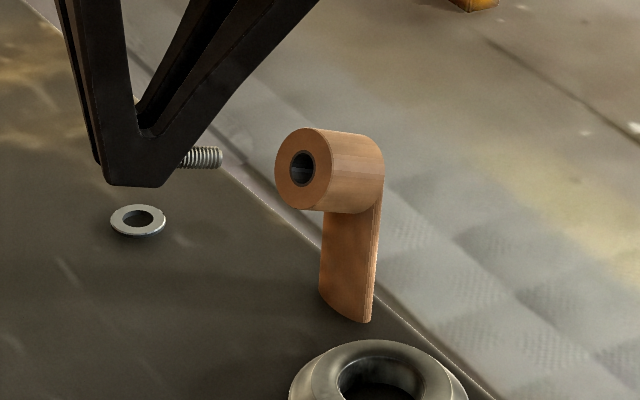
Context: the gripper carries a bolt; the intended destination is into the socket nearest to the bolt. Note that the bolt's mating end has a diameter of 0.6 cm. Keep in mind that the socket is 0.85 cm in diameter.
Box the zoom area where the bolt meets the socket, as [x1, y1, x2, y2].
[150, 40, 350, 240]
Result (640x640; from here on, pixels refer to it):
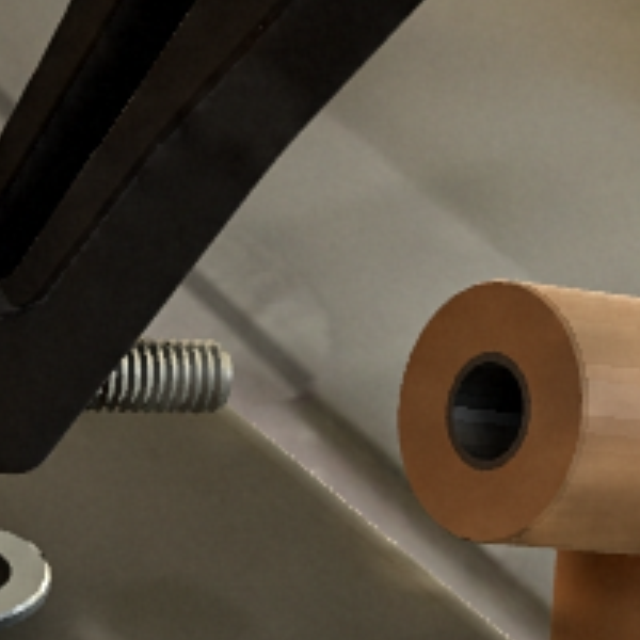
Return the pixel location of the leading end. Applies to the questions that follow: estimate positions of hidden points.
[221, 377]
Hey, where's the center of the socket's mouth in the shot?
[487, 411]
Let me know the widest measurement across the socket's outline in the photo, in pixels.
100 px
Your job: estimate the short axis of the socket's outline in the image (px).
70 px
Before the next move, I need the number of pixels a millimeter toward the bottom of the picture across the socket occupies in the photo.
11.6
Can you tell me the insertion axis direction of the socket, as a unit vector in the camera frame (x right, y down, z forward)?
[0.70, 0.06, 0.72]
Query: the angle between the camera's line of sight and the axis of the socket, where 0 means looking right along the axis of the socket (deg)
45 degrees
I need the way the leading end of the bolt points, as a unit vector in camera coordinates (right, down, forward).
[0.91, 0.01, 0.42]
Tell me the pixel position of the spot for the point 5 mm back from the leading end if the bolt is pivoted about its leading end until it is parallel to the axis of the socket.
[174, 372]
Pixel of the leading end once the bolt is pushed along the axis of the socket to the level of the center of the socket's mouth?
[516, 407]
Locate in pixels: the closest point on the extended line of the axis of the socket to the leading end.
[193, 380]
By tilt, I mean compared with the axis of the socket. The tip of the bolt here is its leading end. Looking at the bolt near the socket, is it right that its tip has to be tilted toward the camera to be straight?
No
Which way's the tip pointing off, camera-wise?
Toward the camera.
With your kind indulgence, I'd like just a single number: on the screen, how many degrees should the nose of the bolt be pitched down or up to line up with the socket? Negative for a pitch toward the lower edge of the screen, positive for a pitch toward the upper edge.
-4°
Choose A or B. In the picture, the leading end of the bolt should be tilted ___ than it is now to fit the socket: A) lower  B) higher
A
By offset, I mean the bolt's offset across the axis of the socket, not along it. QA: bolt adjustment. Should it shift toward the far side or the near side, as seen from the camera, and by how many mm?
Far side, 3.4 mm
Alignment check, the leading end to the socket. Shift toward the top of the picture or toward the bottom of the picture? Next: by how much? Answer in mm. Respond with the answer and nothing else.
Down, 0.5 mm
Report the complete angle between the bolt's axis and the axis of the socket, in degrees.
21 degrees
